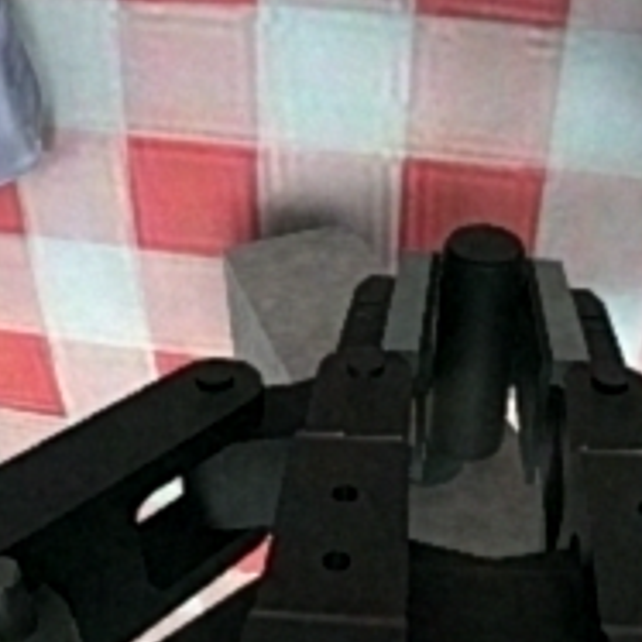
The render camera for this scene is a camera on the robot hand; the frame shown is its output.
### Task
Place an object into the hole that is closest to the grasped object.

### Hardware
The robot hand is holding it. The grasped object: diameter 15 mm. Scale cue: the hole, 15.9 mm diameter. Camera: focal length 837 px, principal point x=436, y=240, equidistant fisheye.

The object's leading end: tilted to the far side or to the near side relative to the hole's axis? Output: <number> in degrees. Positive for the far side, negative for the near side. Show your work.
If it were straight, the object would be seen about 46° from end-on
It's seen about 47° from end-on
Its rear end leans 47 - 46 = 1° to the far side, so its leading end points to the near side
So: -1
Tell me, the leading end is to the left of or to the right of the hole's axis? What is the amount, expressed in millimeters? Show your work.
Leading end at x=465, y=434, hole at x=425, y=457
Gap along the axis ≈ 11.2 mm
Pushed straight in, it lands at x=461, y=474
Its miss has a component of 37.6 px right
Scale that way ≈ 4.97 px/mm
Offset = 37.6 / 4.97 = 7.6 mm
So: Right, 7.6 mm
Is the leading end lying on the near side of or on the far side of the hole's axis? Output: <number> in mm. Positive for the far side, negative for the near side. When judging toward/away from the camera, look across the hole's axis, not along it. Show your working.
Leading end at x=465, y=434, hole at x=425, y=457
Gap along the axis ≈ 11.2 mm
Pushed straight in, it lands at x=461, y=474
Its miss has a component of 13.7 px to the near side
Scale that way ≈ 3.56 px/mm
Offset = 13.7 / 3.56 = 3.8 mm
So: -3.8
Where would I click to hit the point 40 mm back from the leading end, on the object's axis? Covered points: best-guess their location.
x=484, y=255
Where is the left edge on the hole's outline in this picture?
x=386, y=454
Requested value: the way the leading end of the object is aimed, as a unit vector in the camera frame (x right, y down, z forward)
[-0.05, 0.86, 0.50]
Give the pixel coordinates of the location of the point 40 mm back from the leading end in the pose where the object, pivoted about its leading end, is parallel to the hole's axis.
x=482, y=258
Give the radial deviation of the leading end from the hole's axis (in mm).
8.5 mm
